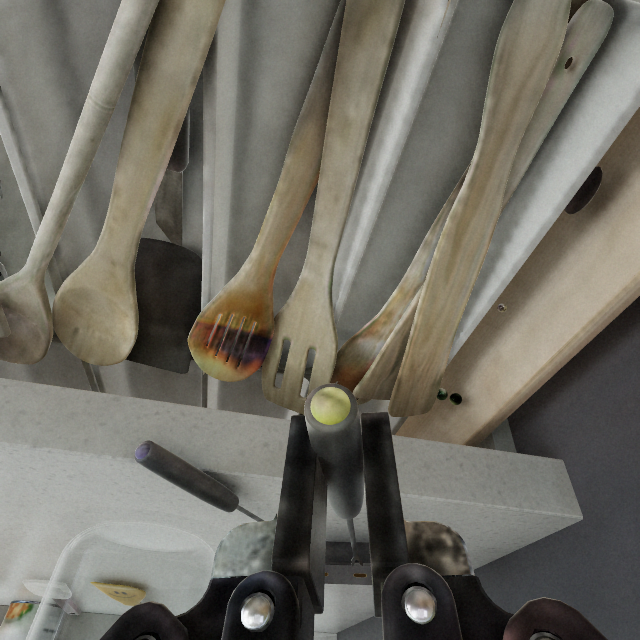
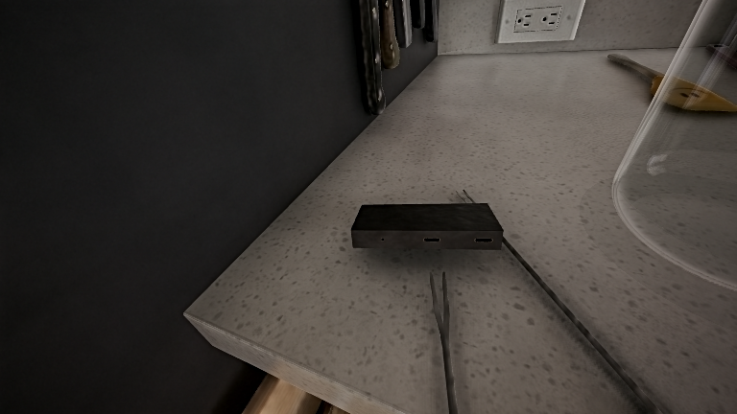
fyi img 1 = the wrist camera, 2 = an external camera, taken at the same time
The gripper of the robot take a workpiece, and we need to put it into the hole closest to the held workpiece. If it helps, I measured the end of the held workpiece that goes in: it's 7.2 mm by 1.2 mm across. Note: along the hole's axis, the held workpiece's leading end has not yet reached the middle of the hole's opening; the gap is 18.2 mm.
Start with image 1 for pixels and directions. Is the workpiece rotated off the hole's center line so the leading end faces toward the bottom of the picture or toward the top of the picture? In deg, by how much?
down, 10°

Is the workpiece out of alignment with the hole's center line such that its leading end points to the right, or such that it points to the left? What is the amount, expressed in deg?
right, 1°

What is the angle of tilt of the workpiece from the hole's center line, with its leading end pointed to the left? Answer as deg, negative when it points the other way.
-1

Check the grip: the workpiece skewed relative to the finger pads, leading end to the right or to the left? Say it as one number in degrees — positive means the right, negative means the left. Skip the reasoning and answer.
-1

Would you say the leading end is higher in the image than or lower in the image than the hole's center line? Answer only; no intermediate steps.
higher

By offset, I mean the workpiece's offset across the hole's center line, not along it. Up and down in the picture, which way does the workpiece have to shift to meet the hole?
Down
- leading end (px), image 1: [357, 565]
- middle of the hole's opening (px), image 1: [360, 575]
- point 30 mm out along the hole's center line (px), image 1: [360, 579]
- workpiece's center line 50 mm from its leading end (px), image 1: [355, 551]
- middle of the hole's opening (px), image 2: [431, 239]
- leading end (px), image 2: [437, 272]
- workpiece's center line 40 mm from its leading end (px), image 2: [447, 359]
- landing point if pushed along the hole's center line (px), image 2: [434, 250]
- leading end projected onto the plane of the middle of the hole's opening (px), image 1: [357, 563]
